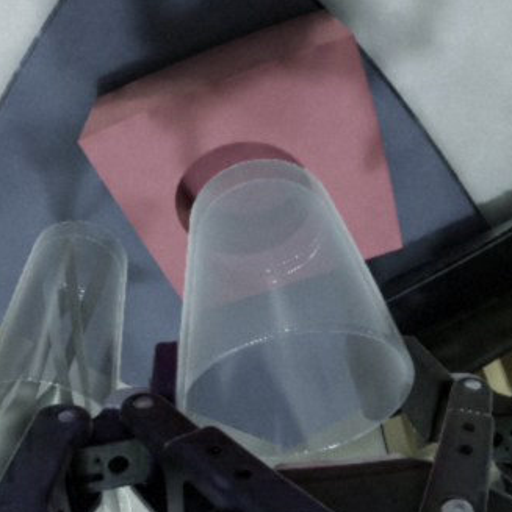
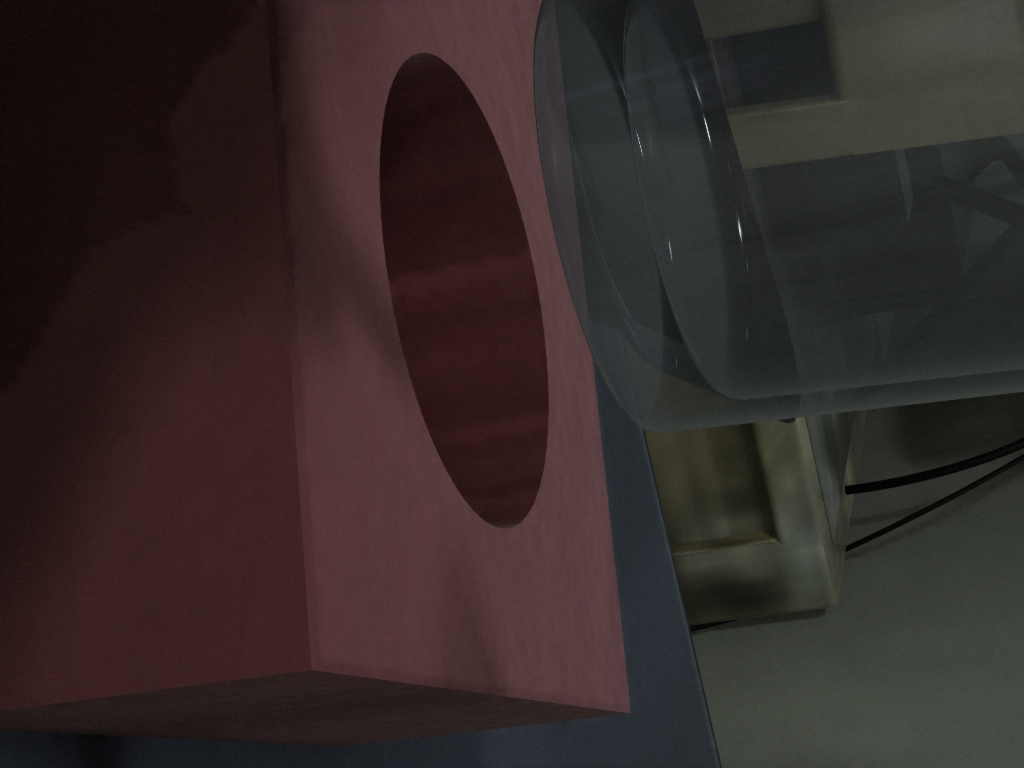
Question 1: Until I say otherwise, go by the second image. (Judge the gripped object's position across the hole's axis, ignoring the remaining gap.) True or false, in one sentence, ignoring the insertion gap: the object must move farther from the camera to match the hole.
True, it must move farther from the camera.

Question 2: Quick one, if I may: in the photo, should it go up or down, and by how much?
Down, 8 mm
